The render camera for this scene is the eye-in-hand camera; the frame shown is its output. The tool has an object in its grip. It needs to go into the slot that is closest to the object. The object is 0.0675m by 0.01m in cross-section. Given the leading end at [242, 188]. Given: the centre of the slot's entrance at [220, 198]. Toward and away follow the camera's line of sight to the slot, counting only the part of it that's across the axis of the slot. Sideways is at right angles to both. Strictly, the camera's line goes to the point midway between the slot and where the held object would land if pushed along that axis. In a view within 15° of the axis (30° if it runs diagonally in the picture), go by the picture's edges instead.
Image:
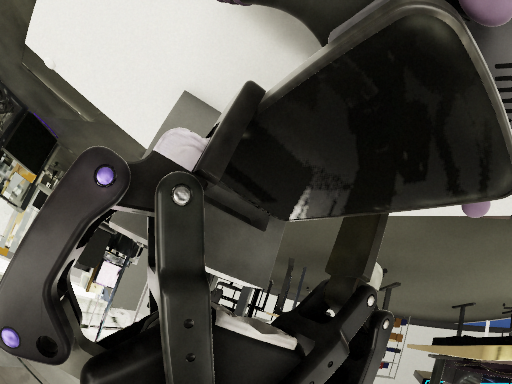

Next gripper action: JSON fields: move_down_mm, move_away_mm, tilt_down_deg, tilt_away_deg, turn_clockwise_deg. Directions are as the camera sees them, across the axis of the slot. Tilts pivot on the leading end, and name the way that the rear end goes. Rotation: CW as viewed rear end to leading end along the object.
{"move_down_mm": -0.1, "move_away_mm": -14.8, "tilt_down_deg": -3, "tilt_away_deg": 5, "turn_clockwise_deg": -4}
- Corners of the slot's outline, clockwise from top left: [172, 160], [270, 215], [265, 232], [162, 178]
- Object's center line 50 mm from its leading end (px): [292, 172]
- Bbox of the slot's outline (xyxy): [162, 160, 270, 232]
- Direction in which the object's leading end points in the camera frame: [-0.48, 0.13, 0.87]
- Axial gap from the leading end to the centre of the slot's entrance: 0.0019 m
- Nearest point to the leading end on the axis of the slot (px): [222, 197]
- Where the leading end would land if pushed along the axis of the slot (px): [240, 189]
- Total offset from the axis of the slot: 0.0148 m
